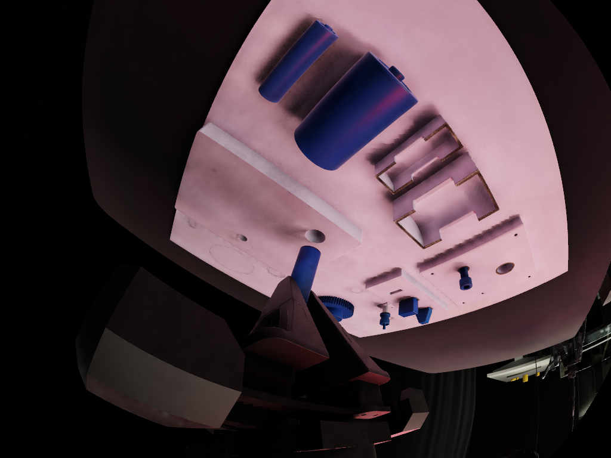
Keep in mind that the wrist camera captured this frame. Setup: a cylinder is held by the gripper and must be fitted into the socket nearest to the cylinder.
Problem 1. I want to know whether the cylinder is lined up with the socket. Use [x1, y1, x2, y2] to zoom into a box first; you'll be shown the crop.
[270, 180, 400, 310]
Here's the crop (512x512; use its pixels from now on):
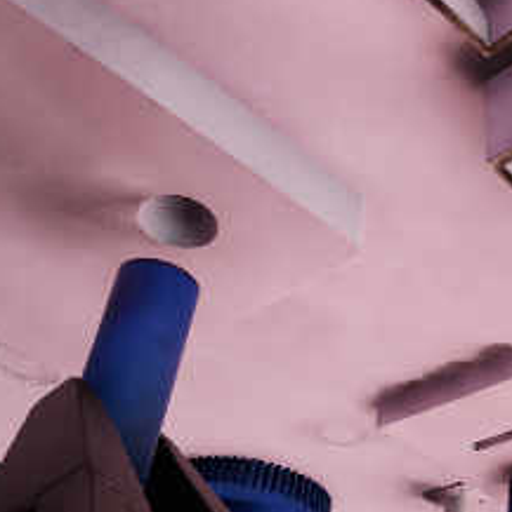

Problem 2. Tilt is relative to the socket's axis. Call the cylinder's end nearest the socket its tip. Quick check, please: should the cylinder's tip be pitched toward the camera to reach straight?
No

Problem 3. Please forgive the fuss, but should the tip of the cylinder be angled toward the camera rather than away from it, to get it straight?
No

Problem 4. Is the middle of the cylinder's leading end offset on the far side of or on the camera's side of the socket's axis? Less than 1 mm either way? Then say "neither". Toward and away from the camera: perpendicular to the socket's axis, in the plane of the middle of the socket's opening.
Camera's side

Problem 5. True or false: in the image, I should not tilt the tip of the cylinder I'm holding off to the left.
False

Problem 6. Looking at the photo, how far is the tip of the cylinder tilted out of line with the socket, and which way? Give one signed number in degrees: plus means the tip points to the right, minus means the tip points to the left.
2°

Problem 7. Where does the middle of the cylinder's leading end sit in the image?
(159, 280)

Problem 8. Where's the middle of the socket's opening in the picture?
(177, 222)

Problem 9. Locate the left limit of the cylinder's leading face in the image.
(118, 268)

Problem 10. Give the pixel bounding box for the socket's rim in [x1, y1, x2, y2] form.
[137, 195, 217, 248]

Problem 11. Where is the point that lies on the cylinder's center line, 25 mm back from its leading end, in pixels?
(121, 400)

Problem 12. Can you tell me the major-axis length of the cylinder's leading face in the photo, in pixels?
85 px

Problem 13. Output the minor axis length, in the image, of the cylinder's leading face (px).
43 px

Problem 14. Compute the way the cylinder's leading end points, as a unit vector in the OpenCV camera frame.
[0.27, -0.77, 0.58]

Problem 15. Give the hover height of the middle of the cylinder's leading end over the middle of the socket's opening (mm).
21.8 mm

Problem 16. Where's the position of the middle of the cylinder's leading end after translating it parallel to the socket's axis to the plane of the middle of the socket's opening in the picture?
(182, 192)

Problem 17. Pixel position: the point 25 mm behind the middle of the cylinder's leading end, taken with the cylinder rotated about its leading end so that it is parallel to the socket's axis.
(127, 398)

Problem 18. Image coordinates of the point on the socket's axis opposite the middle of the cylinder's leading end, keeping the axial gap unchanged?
(154, 308)
